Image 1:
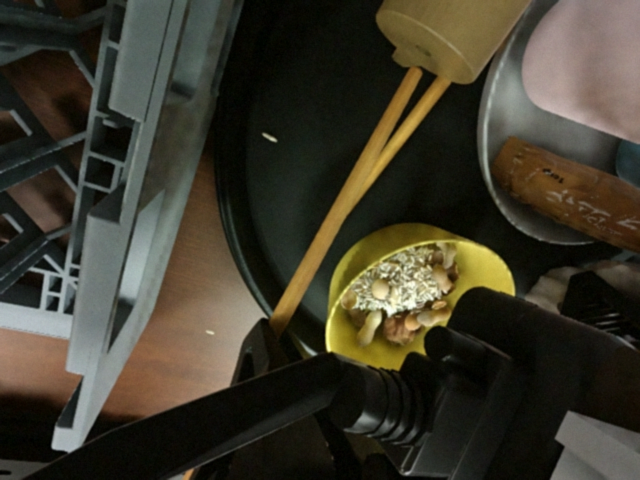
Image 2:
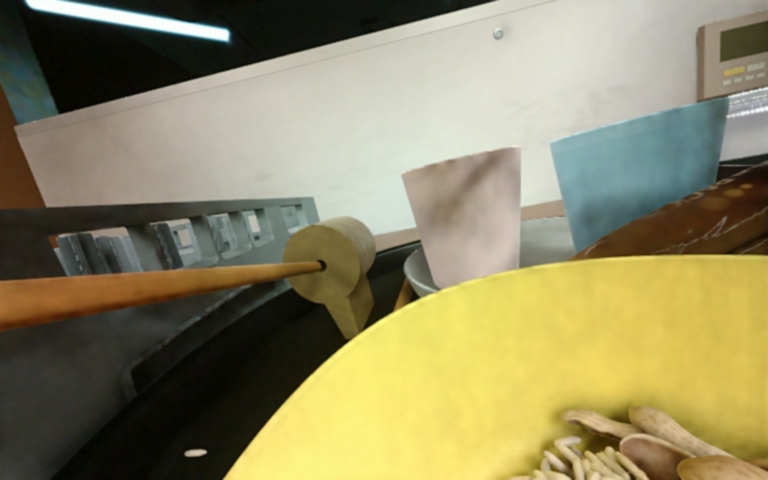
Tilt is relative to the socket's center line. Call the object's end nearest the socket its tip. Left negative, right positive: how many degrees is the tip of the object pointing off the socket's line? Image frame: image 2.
3.6°
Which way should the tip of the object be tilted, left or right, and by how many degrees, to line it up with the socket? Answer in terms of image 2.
Left, 3.6 degrees
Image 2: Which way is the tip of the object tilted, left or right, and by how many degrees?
Right, 3.6 degrees
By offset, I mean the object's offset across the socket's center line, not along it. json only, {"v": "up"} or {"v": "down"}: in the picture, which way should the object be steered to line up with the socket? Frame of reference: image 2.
{"v": "down"}
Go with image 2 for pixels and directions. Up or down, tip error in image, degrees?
Down 14.0°
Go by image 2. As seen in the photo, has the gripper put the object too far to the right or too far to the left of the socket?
It has put it too far to the right.
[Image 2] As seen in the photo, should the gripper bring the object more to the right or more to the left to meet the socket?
It should bring it more to the left.
